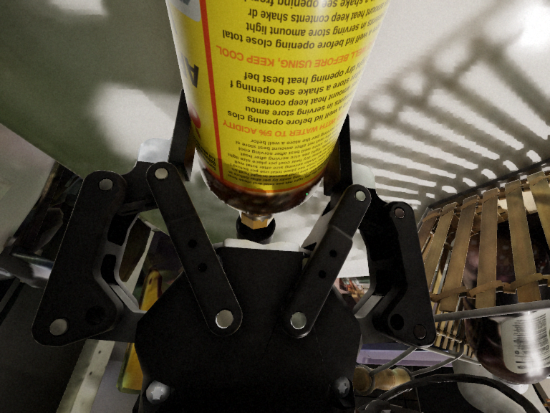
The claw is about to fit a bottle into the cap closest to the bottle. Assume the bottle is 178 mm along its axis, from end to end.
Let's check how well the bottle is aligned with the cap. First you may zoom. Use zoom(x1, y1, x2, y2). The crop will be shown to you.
zoom(180, 160, 310, 290)
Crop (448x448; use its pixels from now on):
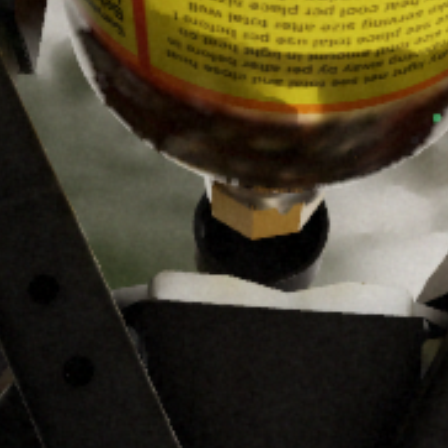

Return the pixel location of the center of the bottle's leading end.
[263, 187]

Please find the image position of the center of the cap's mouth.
[261, 221]

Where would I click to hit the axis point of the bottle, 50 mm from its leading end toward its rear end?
[274, 35]

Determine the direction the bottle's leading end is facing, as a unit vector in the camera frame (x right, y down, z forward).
[-0.10, 0.54, 0.84]

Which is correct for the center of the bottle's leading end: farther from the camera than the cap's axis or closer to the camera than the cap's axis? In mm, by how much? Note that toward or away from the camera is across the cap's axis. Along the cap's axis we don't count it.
Farther, 1.6 mm

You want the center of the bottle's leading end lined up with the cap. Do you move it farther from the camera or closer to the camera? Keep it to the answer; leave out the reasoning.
Closer
